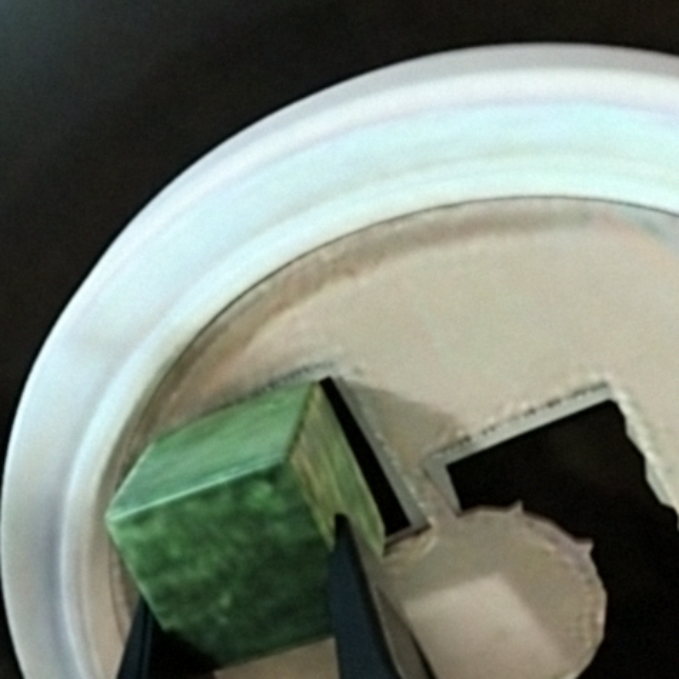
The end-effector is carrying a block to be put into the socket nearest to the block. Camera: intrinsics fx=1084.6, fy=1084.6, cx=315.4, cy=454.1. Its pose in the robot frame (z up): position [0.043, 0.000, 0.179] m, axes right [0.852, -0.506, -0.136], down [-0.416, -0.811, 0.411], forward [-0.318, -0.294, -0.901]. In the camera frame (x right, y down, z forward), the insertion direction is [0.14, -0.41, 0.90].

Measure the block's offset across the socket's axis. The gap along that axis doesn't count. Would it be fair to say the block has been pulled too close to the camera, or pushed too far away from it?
pulled

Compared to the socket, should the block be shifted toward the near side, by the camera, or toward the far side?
Toward the far side, 2.3 mm.

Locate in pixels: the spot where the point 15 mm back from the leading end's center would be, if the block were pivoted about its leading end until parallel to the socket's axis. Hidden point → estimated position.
(254, 524)

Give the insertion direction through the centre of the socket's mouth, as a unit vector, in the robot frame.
[0.00, 0.00, -1.00]

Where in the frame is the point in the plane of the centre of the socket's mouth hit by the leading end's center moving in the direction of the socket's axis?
(275, 473)

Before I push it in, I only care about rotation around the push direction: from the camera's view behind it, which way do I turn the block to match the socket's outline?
Counterclockwise

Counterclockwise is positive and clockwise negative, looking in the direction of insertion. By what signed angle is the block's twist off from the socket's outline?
-7°

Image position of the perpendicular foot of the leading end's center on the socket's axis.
(283, 499)

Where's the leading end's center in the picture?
(271, 482)

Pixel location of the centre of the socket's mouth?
(287, 490)

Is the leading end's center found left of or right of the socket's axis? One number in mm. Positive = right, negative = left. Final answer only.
-2.9

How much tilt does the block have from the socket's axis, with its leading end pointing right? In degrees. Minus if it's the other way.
0

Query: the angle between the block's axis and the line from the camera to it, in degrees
28

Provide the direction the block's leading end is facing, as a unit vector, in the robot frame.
[0.00, 0.00, -1.00]

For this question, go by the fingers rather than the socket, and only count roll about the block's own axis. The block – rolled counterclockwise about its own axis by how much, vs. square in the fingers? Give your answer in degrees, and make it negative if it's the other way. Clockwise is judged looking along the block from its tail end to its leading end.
-2

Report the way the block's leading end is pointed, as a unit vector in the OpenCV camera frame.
[0.13, -0.41, 0.90]

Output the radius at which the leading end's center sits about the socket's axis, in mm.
3.7
